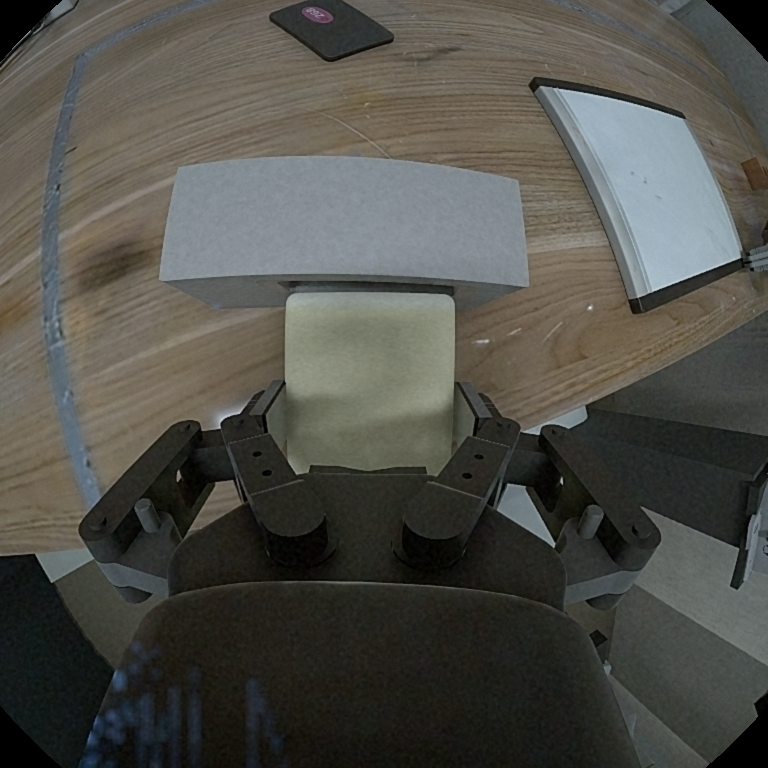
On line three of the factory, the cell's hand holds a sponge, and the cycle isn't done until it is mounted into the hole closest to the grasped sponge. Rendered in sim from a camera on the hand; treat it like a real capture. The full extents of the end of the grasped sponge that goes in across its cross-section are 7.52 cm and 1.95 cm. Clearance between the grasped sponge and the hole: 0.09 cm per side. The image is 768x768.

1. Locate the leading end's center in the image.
[373, 294]
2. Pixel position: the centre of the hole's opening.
[372, 287]
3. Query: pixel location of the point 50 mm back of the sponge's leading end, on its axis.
[372, 407]
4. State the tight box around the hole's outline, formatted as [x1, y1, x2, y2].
[277, 280, 459, 296]
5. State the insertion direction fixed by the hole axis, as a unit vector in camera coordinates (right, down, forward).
[0.00, -1.00, -0.04]
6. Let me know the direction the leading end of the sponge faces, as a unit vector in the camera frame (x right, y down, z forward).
[0.01, -1.00, -0.06]
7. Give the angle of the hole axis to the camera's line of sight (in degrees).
76°
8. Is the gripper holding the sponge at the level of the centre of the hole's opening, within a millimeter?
yes
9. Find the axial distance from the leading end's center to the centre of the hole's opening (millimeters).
1.0 mm
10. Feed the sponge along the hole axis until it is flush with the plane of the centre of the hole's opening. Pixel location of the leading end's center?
[373, 292]
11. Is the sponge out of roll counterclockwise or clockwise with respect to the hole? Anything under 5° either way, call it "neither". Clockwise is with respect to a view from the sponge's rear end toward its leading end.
counterclockwise
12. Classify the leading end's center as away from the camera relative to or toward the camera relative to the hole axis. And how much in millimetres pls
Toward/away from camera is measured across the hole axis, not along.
away, 7.8 mm
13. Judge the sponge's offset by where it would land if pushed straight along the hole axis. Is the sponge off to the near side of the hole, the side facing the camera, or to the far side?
far
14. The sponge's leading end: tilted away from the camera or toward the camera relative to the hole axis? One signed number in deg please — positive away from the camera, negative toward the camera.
-1
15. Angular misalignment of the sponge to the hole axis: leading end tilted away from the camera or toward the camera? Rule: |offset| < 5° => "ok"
ok
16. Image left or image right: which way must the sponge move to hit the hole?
Image left
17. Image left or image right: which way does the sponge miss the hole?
Image right
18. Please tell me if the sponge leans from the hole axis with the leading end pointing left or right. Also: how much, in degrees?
right, 1°
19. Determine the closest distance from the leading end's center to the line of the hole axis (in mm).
7.9 mm
